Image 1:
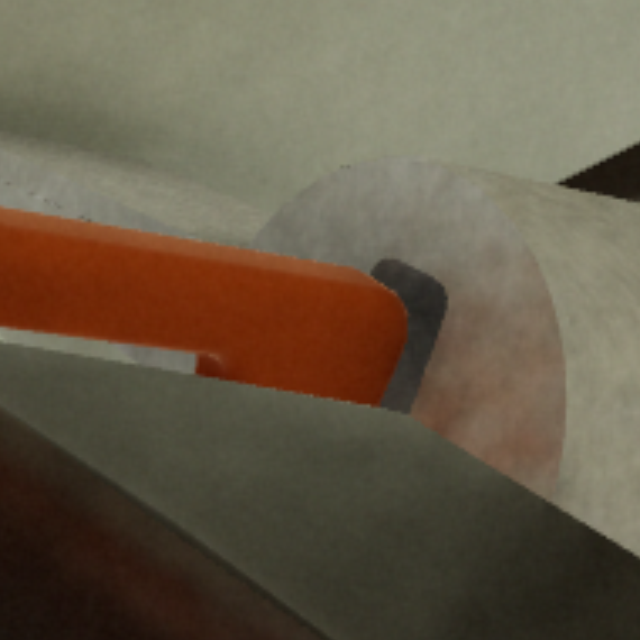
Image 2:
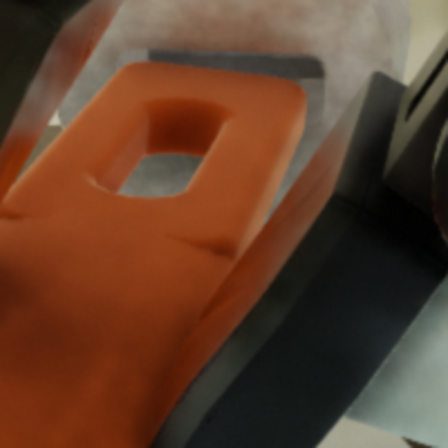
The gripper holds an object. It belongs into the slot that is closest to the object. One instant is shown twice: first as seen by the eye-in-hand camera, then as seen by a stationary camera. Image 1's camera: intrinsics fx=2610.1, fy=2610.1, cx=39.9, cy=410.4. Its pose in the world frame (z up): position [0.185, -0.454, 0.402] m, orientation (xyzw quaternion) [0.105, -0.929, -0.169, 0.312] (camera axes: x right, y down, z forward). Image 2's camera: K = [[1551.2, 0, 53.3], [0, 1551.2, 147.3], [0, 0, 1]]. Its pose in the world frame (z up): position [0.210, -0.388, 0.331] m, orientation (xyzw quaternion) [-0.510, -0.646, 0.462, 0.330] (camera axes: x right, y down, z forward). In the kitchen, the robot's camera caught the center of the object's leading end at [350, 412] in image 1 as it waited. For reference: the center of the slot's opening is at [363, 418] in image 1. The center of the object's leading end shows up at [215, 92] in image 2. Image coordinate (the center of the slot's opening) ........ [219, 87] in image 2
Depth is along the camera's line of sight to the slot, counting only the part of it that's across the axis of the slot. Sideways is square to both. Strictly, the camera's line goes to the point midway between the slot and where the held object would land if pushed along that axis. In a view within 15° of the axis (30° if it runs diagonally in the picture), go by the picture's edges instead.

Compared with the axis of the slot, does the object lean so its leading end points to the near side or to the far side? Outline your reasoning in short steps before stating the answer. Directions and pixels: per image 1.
If it were straight, the object would be seen about 45° from end-on
It's seen about 42° from end-on
Its back end leans 45 - 42 = 3° to the near side, so its leading end points to the far side
=> Far side
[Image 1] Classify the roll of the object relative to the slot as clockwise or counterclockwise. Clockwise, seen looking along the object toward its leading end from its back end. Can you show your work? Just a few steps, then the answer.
Across its leading end, its midline runs from [300, 526] to [402, 296]
Matched to the slot, that would run from [308, 531] to [393, 291]
So it's rolled about 5° clockwise
=> Clockwise
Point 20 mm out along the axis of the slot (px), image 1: [147, 391]
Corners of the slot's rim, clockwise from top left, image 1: [378, 249], [454, 288], [347, 587], [277, 540]
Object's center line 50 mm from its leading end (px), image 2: [102, 268]
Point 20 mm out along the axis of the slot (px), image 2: [184, 153]
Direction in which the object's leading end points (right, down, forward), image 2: [0.27, -0.31, 0.91]
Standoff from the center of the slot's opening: 1.2 mm
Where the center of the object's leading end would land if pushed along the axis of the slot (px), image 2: [217, 88]
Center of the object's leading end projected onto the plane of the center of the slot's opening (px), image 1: [362, 414]
